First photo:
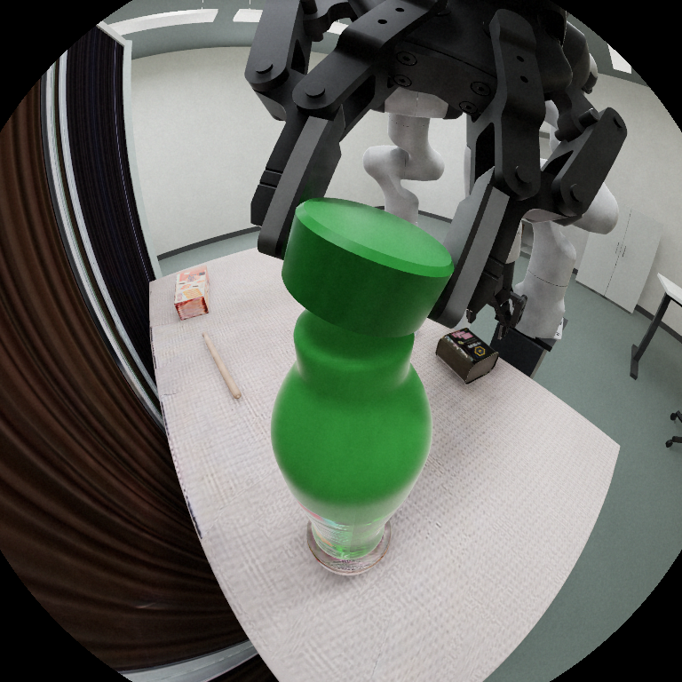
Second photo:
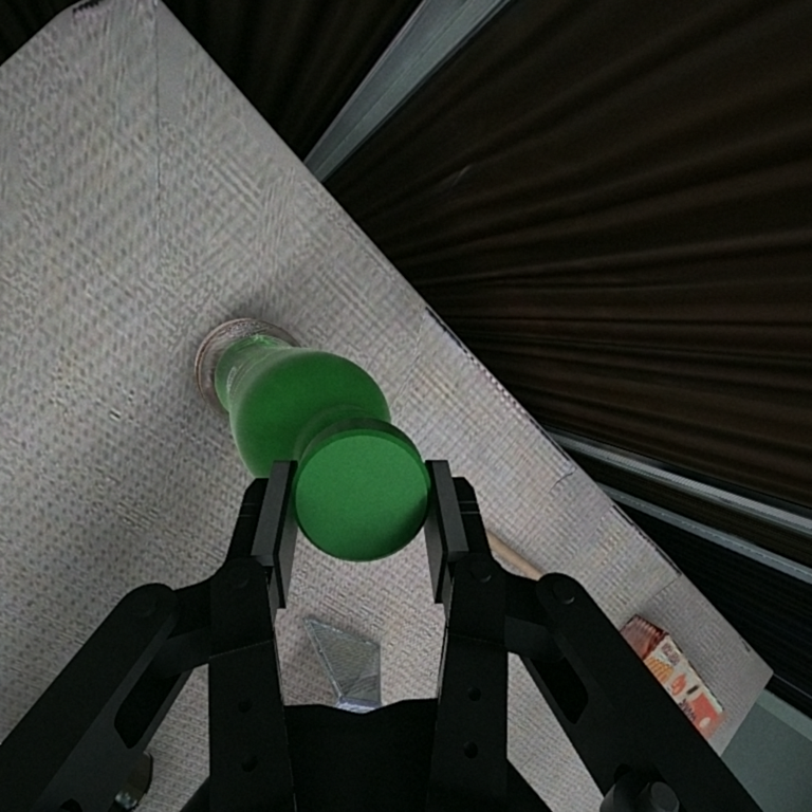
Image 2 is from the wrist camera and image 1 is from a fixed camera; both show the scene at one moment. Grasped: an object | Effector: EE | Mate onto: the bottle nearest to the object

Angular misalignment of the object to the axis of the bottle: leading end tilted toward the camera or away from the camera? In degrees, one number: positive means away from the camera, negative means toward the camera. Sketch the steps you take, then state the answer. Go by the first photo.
Leading end at (356, 285)
10 mm back along its center line: (369, 252)
If it were straight, that would be at (357, 249)
The difference has a component of 0.7 px toward the camera
At about 1.3 px/mm, that's 0.7 / 1.3 = 0.5 mm
Its rear end leans asin(0.5 / 10) = 3° that way, so its leading end points away from the camera
=> 3
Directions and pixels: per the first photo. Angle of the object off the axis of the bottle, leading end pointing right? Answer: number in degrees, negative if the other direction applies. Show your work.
Leading end at (356, 285)
10 mm back along its center line: (369, 252)
If it were straight, that would be at (357, 249)
The difference has a component of 12.5 px right
At about 4.05 px/mm, that's 12.5 / 4.05 = 3.1 mm
Its rear end leans asin(3.1 / 10) = 18° that way, so its leading end points left
=> -18
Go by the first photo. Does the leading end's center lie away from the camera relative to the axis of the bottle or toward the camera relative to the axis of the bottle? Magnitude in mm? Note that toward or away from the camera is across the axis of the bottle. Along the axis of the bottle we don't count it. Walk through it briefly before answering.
The first photo: leading end at (356, 285), bottle at (354, 322)
The second photo: leading end at (361, 478), bottle at (352, 461)
Let g be the gap along the axis, d the offset away from the first photo's camera, and s the offset to the right in the first photo
s ≈ 0.5 mm
In the first photo it looks 10.0 mm out along the axis: 0.83 g + 0.56 d = 10.0
In the second photo it looks 2.1 mm across the axis (down is positive): 0.57 d + 0.82 s = 2.1
Solving: g = 10.0 mm, d = 3.0 mm
=> Away, 3.0 mm
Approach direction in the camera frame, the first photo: [0.01, 0.79, 0.61]
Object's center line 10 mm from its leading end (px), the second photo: (362, 490)
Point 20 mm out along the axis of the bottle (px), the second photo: (372, 479)
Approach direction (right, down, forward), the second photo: [-0.40, -0.18, 0.90]
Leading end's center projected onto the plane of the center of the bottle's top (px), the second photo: (352, 469)
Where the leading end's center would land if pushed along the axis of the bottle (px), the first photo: (356, 316)
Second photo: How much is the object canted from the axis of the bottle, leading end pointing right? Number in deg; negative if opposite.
18
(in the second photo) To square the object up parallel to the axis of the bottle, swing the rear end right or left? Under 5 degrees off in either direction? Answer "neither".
Right
